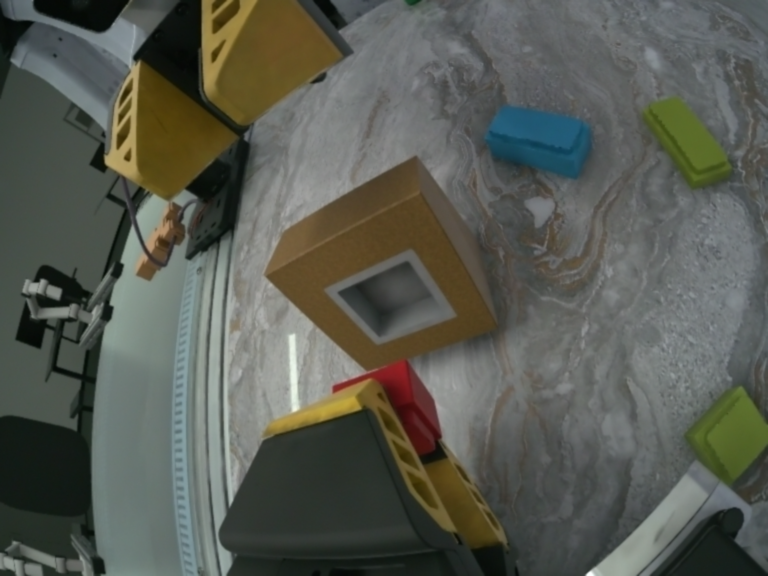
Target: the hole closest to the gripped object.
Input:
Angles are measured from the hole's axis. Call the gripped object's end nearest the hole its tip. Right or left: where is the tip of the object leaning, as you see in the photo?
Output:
left
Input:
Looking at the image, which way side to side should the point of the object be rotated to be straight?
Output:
Right
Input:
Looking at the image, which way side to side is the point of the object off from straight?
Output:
Left
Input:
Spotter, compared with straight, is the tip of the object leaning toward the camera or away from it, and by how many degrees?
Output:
Away from the camera, 6.4°
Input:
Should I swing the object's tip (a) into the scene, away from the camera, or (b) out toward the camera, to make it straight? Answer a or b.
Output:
b
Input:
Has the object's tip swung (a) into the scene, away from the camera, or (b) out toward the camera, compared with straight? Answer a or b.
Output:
a
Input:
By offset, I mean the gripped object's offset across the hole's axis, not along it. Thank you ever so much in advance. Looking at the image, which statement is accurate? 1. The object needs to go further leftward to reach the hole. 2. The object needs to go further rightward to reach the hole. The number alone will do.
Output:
2
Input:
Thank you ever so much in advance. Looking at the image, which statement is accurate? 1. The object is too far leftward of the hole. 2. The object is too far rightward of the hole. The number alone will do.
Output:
1
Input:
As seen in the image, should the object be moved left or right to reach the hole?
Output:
Right
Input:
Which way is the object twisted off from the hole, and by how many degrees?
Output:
Clockwise, 6.4°
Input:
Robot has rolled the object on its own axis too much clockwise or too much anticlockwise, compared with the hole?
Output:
clockwise
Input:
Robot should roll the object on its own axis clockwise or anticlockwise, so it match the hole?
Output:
anticlockwise
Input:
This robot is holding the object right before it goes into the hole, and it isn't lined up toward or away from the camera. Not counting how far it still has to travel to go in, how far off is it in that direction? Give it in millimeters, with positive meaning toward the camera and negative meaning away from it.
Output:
-14 mm
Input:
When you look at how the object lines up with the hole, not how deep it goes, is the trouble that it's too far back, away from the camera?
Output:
Yes
